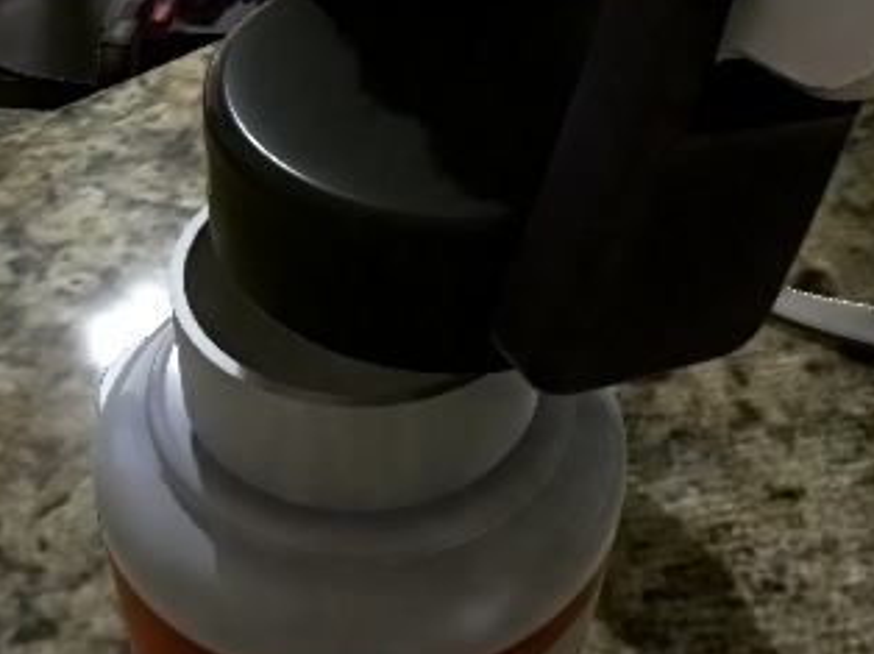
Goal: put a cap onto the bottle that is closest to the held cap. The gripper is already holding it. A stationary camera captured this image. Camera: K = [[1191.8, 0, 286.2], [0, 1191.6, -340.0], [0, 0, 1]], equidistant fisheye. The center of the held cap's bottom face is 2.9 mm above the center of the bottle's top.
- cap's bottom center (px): (448, 207)
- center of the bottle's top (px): (359, 266)
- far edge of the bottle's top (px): (368, 152)
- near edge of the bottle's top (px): (348, 409)
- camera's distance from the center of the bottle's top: 10.2 cm
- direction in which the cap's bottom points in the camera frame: [0.01, 0.97, 0.23]
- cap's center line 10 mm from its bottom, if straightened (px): (452, 114)
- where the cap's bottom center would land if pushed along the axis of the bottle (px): (446, 233)
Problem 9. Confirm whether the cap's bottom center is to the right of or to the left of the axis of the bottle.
right
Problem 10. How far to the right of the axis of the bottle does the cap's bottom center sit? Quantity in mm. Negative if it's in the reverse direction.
7.2
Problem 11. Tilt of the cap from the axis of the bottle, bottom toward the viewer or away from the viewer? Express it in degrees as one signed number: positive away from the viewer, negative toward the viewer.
-1
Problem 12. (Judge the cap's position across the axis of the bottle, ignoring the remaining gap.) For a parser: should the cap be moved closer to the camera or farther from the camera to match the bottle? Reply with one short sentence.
It should be moved closer to the camera.
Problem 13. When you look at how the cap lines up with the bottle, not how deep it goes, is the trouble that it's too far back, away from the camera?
Yes
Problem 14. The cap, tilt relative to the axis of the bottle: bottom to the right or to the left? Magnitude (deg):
1 degree left
